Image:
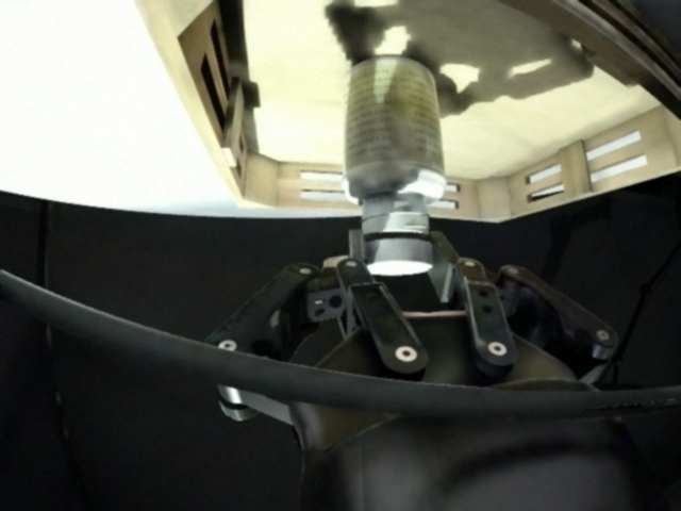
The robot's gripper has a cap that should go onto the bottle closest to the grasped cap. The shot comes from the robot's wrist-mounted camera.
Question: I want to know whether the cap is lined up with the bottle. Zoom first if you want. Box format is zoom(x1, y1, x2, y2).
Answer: zoom(330, 190, 450, 310)
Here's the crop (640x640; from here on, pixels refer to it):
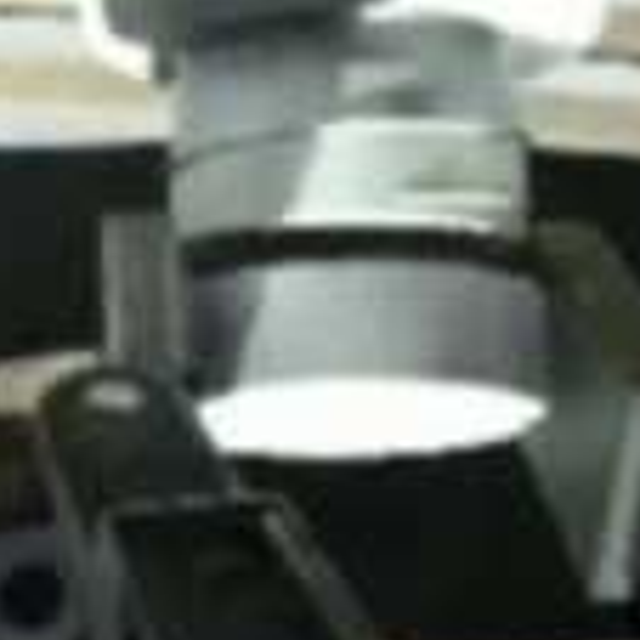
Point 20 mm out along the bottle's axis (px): (351, 453)
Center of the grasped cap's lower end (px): (349, 312)
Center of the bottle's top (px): (349, 248)
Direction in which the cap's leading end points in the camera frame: [0.01, -0.98, 0.22]
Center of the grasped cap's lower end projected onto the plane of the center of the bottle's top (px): (349, 254)
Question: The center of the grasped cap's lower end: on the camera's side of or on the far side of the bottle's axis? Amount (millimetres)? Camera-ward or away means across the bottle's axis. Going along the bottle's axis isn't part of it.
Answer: Unclear from this view: probably between 10.0 mm to the camera's side and 7.0 mm to the far side. I'd look again from closer, or from another side.
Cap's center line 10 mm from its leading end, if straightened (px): (350, 412)
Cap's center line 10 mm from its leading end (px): (352, 410)
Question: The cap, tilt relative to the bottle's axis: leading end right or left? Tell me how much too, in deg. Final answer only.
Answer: Left, 1.0°
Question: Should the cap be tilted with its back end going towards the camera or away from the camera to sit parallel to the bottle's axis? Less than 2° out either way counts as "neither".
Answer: Away
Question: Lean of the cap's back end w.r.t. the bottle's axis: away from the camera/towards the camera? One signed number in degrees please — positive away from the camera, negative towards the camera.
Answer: -8.0
